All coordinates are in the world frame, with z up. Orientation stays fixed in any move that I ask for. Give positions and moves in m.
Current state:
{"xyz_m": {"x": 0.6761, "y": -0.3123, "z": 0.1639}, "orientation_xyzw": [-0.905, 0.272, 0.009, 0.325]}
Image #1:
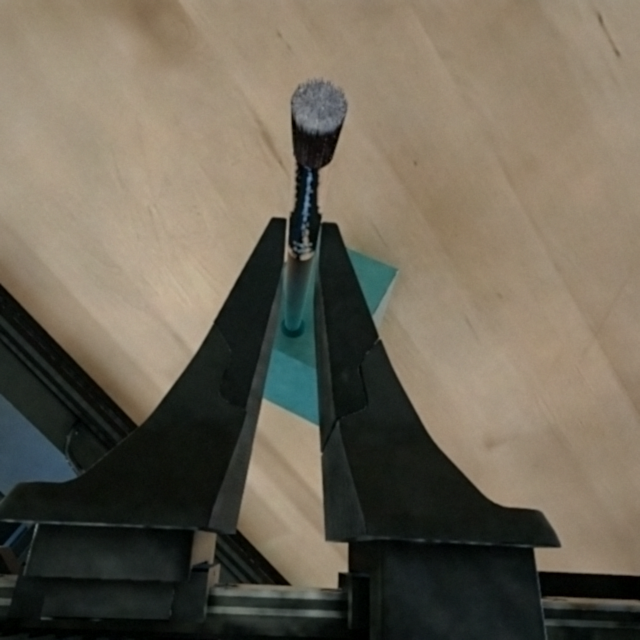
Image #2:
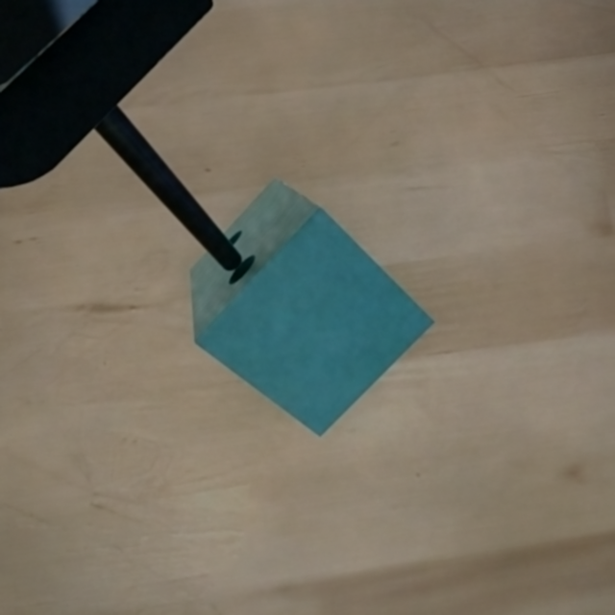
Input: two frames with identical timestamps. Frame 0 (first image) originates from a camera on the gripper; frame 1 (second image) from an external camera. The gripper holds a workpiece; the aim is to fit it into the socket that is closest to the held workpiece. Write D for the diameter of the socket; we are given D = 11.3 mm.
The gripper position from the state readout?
{"x": 0.6761, "y": -0.3123, "z": 0.1639}
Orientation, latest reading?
[-0.905, 0.272, 0.009, 0.325]
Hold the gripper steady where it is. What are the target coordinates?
{"x": 0.6761, "y": -0.3123, "z": 0.1639}
